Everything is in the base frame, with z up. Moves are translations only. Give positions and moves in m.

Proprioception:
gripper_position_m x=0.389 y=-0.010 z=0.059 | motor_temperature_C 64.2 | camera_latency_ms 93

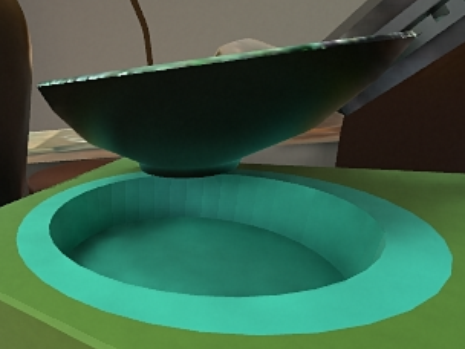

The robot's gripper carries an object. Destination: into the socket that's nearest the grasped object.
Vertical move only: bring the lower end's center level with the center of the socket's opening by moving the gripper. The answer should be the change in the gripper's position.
x=0.000 y=0.000 z=-0.006
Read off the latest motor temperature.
64.2 C
